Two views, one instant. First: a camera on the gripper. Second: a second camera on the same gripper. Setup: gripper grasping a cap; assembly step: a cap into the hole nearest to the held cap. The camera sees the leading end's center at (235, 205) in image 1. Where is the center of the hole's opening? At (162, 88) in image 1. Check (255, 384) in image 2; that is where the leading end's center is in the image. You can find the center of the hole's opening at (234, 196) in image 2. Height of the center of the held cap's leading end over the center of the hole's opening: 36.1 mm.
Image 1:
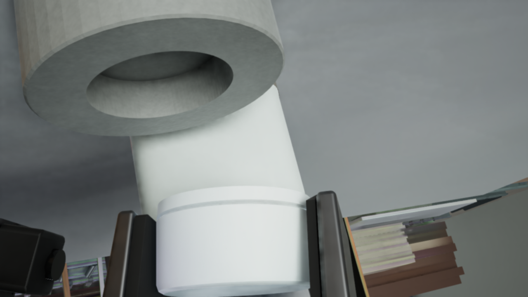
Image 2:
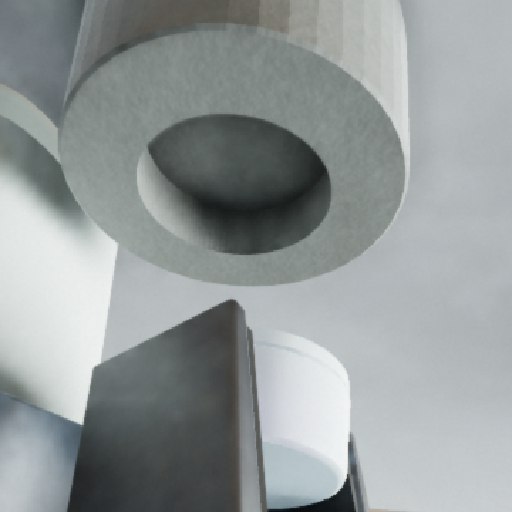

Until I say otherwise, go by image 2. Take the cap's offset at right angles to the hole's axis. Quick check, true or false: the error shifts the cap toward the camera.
False
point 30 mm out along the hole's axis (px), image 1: (181, 195)
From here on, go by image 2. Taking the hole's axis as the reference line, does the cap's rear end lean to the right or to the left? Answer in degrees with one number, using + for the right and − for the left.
-3
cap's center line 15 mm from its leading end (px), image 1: (237, 267)
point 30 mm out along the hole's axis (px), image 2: (222, 329)
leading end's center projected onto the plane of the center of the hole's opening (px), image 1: (206, 74)
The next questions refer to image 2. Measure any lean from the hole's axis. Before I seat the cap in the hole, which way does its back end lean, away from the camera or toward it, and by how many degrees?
Toward the camera, by 10 degrees.
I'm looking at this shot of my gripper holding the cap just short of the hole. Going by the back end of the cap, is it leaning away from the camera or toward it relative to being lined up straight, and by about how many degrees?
Toward the camera, 10°
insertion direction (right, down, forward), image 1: [-0.22, -0.93, 0.29]
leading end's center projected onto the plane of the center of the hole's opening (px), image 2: (266, 232)
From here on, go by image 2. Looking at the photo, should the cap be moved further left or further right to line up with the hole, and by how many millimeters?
Further left, 7.3 mm
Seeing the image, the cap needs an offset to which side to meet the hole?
The left
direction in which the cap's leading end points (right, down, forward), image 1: [-0.05, -0.95, 0.32]
